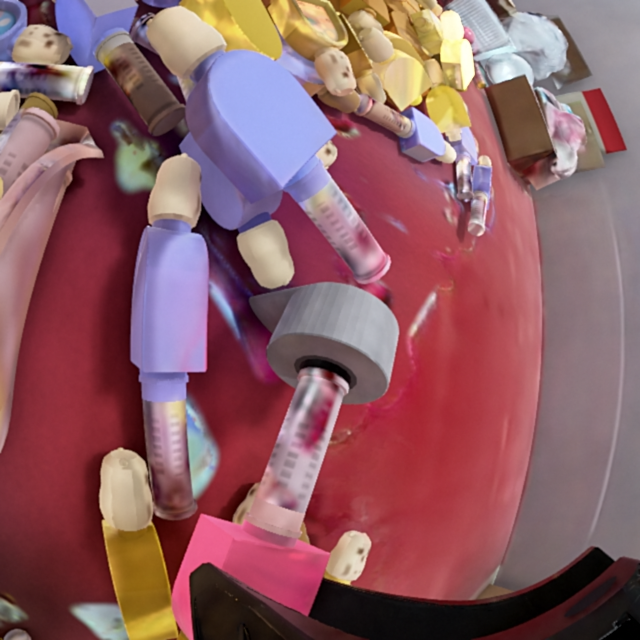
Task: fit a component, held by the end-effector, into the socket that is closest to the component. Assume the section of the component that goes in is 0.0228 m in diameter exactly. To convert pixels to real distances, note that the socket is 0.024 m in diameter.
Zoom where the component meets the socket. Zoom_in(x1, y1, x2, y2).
zoom_in(160, 270, 450, 560)
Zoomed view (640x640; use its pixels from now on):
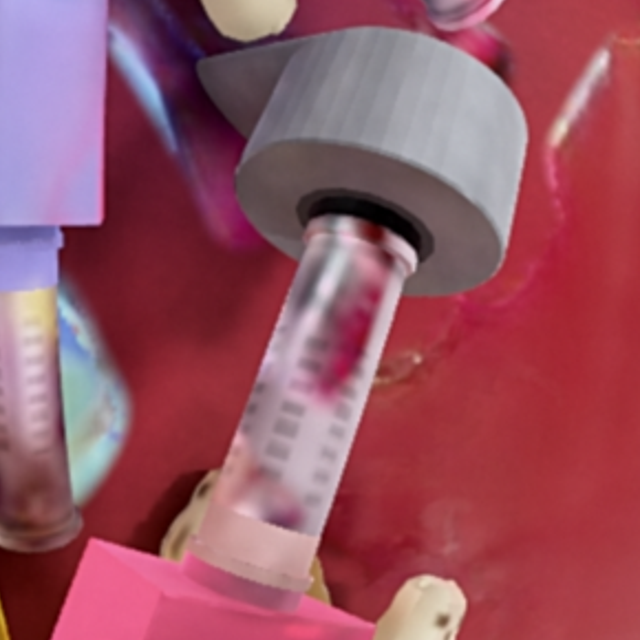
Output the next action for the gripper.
Swing the component's back end 6.5° toward the camera, pivoting on its leading end. Then guide it straight in.
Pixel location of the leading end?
(362, 240)
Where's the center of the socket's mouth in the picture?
(364, 230)
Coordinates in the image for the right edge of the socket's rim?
(421, 249)
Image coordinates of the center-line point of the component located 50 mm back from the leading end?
(279, 478)
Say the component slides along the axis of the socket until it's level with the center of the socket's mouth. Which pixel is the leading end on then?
(365, 231)
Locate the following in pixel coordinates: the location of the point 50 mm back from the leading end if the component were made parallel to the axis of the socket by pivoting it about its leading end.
(280, 476)
